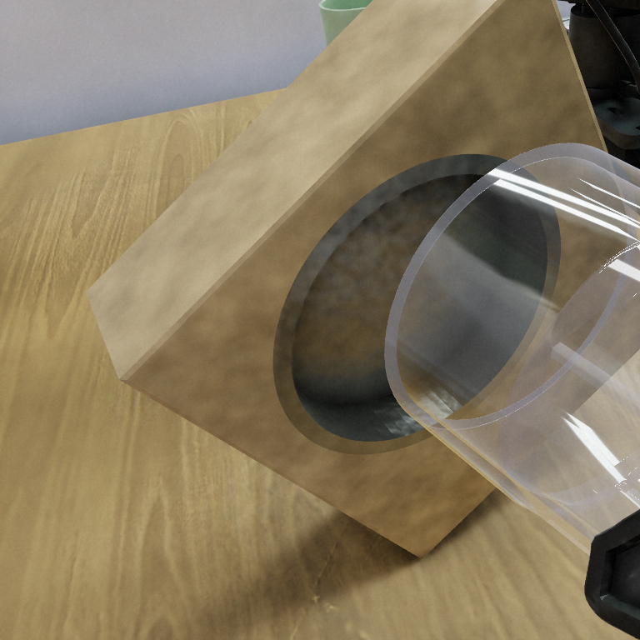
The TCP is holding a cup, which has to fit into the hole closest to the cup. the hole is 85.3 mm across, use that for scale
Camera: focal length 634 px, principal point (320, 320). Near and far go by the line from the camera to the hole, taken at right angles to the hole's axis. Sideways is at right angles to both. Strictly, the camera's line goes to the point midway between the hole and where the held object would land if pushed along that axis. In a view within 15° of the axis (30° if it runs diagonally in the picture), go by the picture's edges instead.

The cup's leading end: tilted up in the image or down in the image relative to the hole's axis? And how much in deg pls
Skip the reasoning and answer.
1° down

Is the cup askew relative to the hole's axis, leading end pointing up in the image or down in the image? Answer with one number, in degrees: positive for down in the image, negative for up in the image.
+1

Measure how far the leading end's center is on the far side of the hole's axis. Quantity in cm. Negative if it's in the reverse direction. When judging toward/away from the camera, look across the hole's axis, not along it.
+0.52

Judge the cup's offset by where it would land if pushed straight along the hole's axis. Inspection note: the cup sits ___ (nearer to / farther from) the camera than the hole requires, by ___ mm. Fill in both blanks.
Farther from, 5.2 mm

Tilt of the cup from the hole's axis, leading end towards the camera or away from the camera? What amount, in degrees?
0°

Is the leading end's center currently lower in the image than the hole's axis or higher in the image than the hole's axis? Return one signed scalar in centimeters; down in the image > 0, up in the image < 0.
-1.91

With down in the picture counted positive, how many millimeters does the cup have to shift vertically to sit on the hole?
19.1 mm
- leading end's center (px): (518, 301)
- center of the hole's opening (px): (428, 321)
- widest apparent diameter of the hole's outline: 308 px
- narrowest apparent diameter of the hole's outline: 204 px
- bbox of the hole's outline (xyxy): [291, 174, 547, 441]
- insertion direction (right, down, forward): [-0.45, -0.49, 0.74]
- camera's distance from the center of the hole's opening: 18.1 cm
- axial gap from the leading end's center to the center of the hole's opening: 1.54 cm
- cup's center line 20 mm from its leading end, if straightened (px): (575, 340)
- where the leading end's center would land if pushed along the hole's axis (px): (481, 275)
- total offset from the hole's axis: 1.98 cm
